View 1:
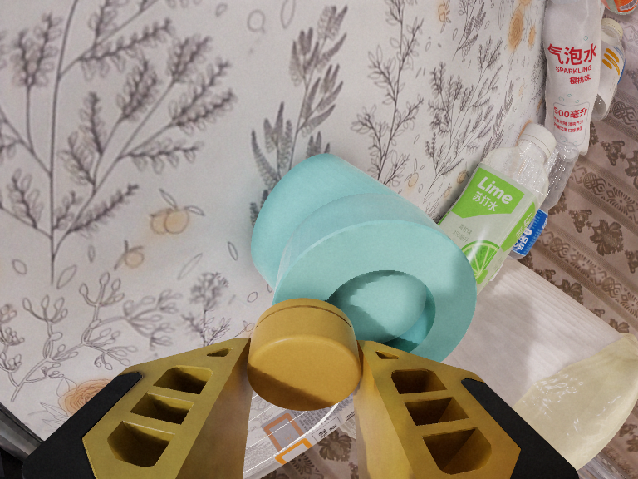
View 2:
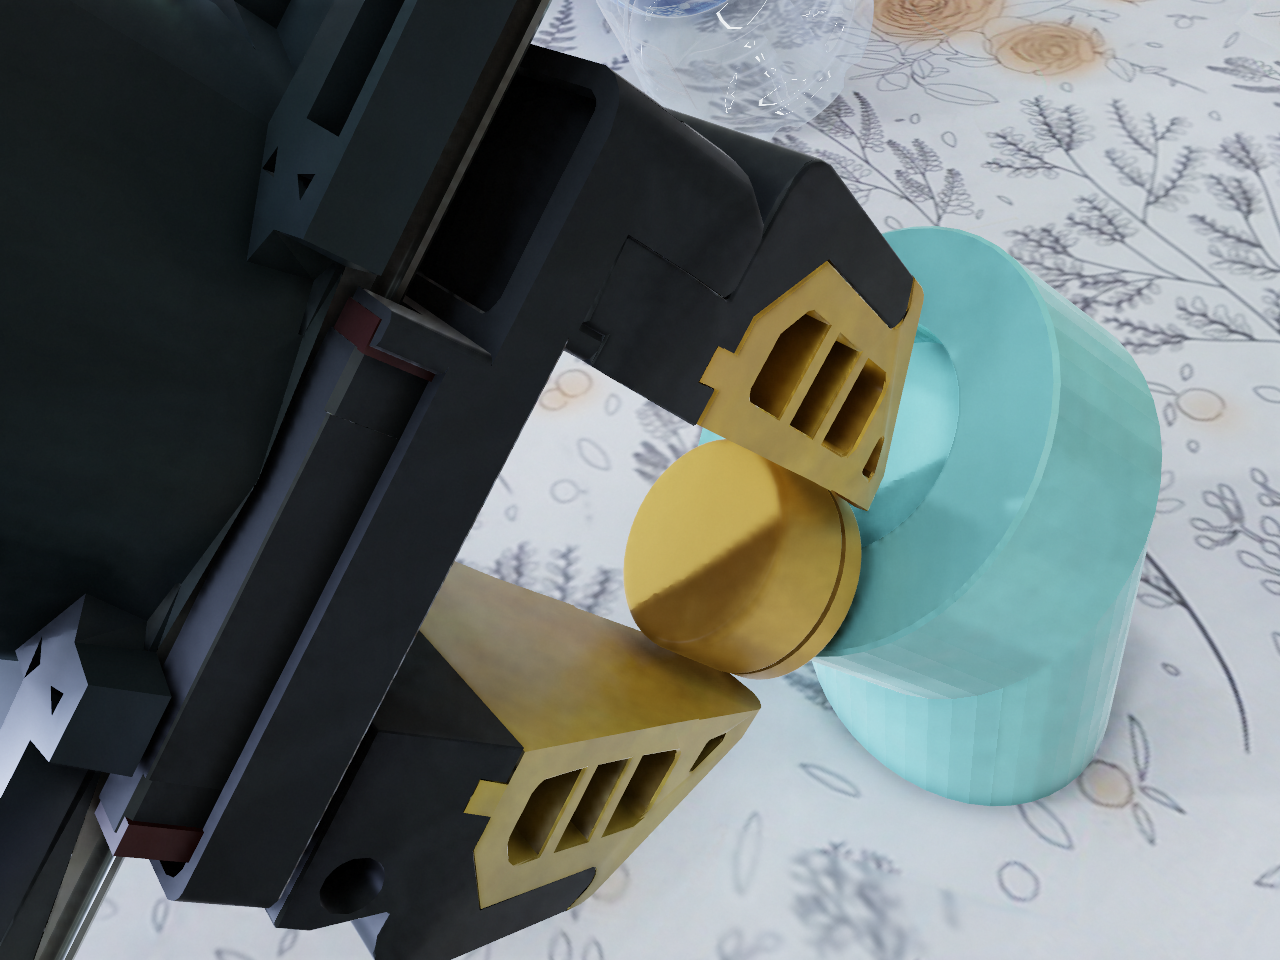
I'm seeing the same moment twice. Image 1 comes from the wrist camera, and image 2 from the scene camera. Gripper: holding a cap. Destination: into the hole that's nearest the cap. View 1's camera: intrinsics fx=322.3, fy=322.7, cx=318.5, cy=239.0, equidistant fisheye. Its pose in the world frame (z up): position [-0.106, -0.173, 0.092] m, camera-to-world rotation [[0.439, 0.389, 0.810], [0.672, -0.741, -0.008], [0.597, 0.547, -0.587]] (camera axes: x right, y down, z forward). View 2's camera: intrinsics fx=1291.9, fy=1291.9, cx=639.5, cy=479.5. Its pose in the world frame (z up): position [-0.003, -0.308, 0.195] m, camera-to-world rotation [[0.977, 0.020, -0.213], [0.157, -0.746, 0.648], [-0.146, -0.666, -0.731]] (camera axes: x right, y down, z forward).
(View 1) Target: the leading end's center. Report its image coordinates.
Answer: (303, 338)
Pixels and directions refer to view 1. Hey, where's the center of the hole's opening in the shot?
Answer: (379, 322)
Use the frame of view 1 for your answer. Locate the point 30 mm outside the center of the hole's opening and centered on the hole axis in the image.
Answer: (400, 400)
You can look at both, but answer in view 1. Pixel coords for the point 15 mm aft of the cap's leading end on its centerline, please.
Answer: (303, 376)
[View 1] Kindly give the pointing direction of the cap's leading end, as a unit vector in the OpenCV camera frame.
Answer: [-0.04, -0.40, 0.92]
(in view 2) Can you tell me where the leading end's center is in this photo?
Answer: (776, 575)
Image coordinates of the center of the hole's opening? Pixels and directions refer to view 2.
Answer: (851, 433)
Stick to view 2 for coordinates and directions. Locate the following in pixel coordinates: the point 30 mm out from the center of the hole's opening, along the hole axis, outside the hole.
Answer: (704, 352)
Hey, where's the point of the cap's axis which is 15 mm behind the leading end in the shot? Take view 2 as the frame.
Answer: (702, 543)
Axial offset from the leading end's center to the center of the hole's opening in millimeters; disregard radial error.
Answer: 3.1 mm
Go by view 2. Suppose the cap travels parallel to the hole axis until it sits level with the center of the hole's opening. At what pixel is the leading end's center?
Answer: (790, 581)
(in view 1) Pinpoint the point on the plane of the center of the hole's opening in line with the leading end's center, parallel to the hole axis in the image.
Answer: (304, 332)
